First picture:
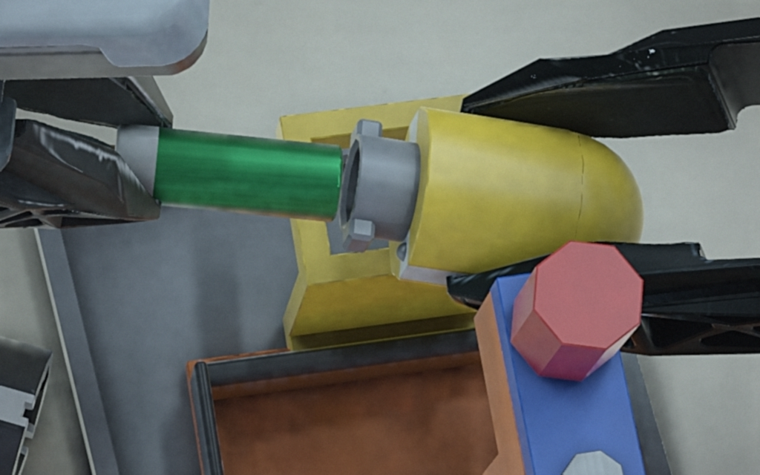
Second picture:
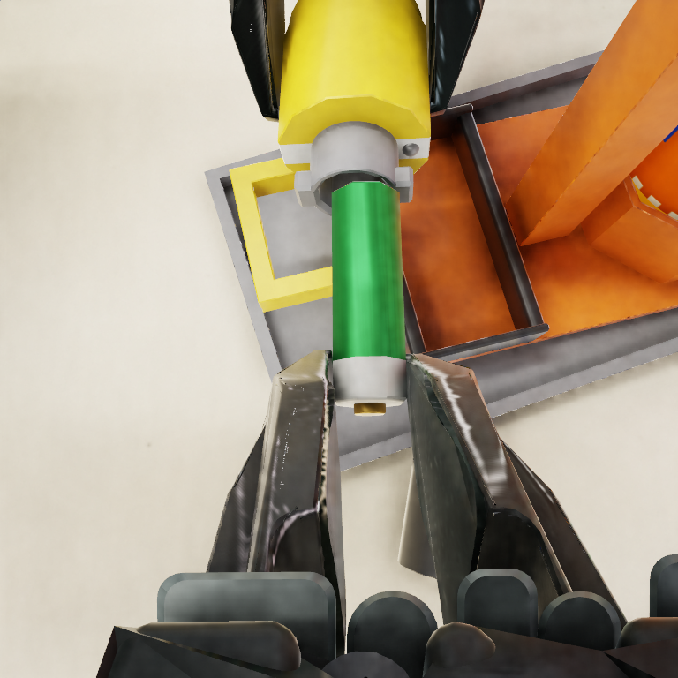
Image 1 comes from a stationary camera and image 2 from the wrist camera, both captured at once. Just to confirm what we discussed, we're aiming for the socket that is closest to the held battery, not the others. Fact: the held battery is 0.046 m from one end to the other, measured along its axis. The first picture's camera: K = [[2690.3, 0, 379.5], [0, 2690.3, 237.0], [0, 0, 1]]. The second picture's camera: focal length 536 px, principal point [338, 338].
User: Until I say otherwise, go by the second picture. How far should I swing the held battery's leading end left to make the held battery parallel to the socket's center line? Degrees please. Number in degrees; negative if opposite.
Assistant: -1
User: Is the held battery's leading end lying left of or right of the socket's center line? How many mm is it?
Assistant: 2.4 mm right
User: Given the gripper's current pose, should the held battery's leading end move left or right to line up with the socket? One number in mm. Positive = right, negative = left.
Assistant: -2.4
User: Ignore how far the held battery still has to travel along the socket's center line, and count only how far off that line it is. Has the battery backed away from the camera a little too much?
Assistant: No
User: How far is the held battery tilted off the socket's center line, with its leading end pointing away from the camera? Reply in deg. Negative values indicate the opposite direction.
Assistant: -5
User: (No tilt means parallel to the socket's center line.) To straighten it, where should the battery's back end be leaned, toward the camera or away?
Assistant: It should be leaned toward the camera.
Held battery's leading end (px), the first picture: [338, 184]
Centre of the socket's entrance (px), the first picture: [349, 183]
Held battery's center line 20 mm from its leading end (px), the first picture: [237, 174]
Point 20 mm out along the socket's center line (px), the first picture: [250, 167]
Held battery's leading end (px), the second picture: [364, 196]
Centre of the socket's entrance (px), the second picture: [353, 196]
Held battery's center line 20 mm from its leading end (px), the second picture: [366, 285]
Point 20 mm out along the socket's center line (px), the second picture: [353, 279]
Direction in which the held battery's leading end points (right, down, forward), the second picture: [-0.01, -0.97, 0.23]
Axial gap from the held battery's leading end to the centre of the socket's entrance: 3.0 mm
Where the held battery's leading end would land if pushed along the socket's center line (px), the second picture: [364, 184]
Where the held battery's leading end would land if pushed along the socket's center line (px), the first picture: [353, 186]
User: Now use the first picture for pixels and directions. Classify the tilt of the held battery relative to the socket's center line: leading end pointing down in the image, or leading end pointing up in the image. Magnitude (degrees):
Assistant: 3° up
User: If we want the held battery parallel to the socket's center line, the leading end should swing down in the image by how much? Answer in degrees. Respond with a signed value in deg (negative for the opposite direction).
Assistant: 3
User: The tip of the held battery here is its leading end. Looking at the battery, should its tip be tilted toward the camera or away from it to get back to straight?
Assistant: away
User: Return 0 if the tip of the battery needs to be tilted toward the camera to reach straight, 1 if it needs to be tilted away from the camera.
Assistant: 1
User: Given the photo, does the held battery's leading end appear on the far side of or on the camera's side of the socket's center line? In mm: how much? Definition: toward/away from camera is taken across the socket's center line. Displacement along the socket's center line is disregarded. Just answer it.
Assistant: 5.3 mm to the camera's side
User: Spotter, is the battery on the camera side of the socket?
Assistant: Yes
